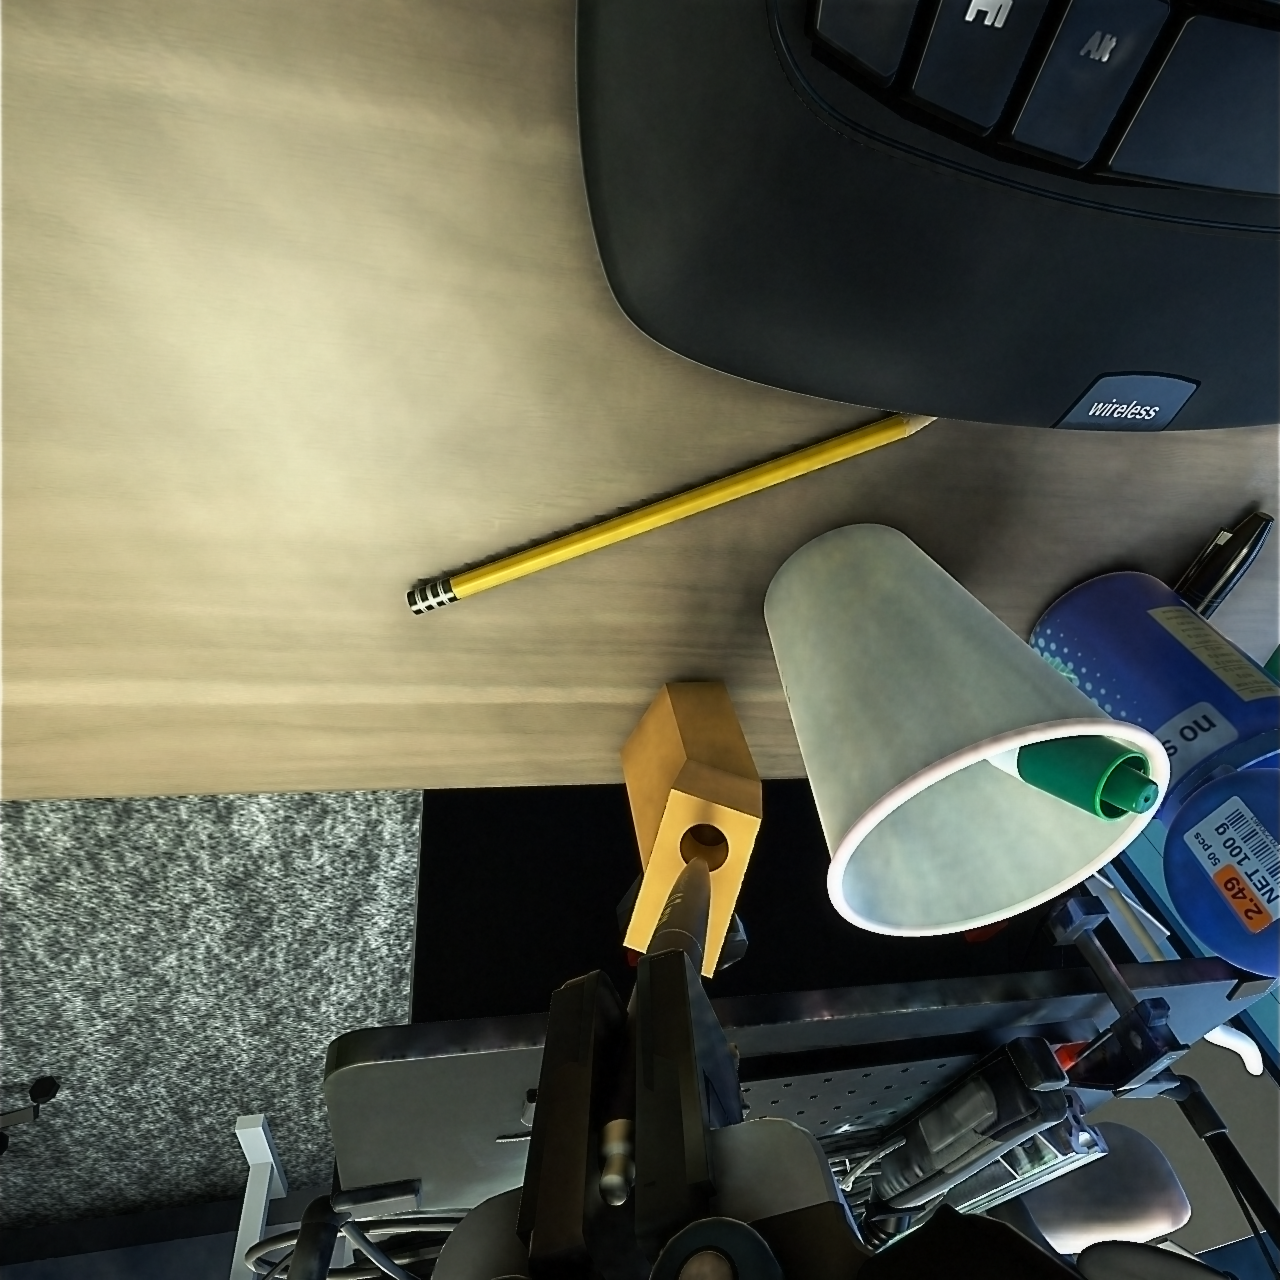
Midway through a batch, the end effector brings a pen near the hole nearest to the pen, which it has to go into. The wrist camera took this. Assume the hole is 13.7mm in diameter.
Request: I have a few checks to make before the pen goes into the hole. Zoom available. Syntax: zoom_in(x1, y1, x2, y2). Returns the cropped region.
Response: zoom_in(630, 790, 760, 920)
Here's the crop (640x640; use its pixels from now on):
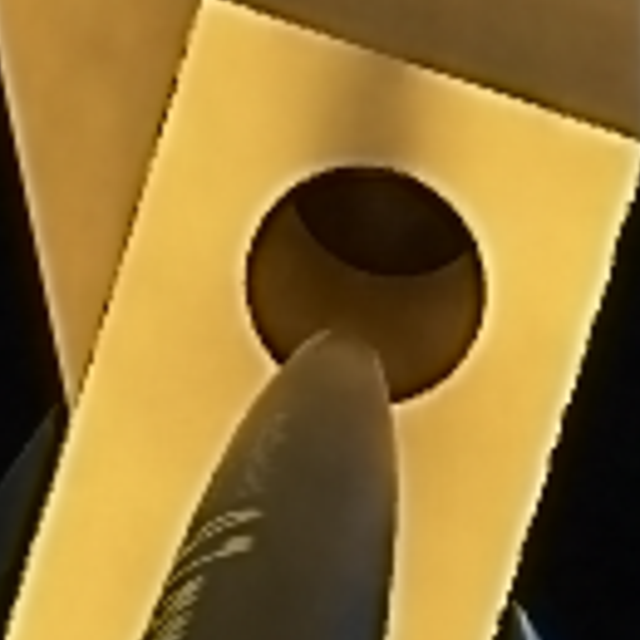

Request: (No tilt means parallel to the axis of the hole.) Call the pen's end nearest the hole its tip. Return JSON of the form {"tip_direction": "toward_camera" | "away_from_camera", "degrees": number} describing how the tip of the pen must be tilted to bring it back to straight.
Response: {"tip_direction": "toward_camera", "degrees": 4}

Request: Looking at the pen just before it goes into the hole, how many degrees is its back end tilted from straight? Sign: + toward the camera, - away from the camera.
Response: +4°

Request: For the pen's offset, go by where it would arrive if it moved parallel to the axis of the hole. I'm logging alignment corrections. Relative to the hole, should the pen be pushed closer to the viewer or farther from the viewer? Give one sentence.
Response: It should be pushed closer to the viewer.
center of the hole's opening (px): [364, 286]
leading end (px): [337, 375]
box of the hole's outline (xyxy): [244, 165, 485, 406]
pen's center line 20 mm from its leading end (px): [312, 470]
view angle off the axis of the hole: 17 degrees
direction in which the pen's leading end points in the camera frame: [0.14, 0.05, 0.99]
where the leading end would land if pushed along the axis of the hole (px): [339, 368]
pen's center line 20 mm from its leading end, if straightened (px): [306, 496]
